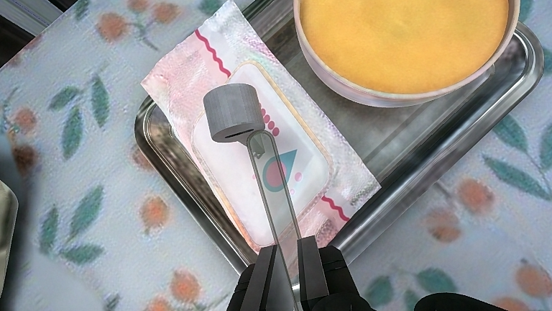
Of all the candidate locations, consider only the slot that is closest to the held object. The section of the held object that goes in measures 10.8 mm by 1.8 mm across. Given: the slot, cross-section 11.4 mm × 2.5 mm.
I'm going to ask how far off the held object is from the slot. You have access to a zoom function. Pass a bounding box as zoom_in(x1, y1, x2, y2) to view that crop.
zoom_in(210, 110, 340, 240)
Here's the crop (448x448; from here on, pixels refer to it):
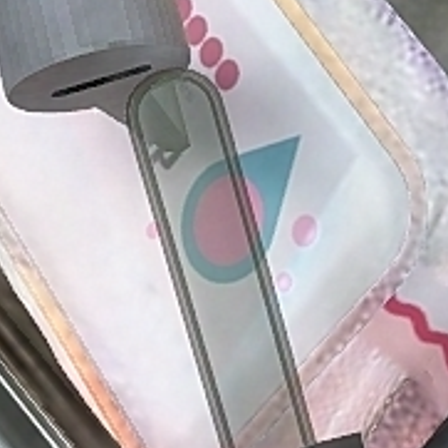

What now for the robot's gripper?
Swing the held object's back end 10° toward the camera, pivoting on its leading end. Twist it 15° counterclockwise, as seen from its back end. Shift the held object 7 mm left and 1 mm away from the camera. Then push it straight in.
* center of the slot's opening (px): (101, 81)
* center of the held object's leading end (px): (162, 69)
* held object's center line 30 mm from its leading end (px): (237, 336)
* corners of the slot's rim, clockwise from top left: (48, 93), (149, 63), (153, 69), (55, 98)
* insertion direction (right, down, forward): [-0.26, -0.95, 0.17]
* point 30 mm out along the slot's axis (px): (169, 356)

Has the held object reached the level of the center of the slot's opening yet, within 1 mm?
yes
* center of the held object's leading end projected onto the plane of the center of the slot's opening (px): (161, 65)
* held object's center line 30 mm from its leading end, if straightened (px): (234, 344)
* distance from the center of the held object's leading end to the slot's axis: 7 mm
